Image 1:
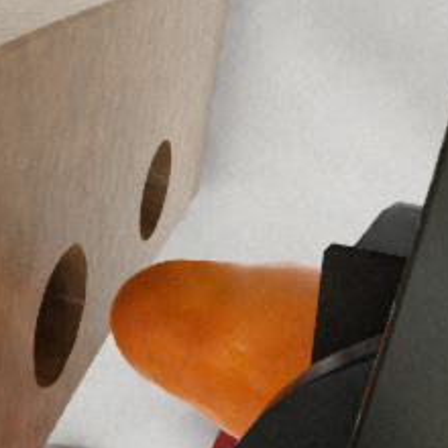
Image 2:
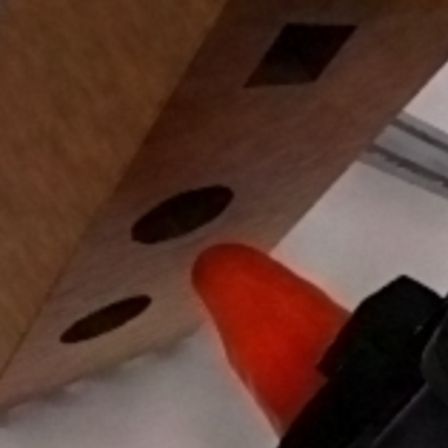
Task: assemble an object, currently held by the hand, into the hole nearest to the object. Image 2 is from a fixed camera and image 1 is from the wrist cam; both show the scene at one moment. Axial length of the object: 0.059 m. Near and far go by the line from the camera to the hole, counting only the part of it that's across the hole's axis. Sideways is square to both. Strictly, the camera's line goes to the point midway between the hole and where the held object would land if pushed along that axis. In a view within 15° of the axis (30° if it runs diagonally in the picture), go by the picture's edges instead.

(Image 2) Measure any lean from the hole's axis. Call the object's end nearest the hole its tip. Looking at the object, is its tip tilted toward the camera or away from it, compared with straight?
away
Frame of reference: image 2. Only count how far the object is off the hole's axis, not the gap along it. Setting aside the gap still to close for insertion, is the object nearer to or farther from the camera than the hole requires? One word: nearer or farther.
farther
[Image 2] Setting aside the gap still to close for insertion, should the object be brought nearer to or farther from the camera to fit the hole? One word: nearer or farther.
nearer
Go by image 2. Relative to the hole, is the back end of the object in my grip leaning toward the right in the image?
Yes
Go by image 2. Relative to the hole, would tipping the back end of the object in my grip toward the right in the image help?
No
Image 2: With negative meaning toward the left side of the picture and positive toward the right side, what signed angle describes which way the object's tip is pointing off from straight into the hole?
-7°
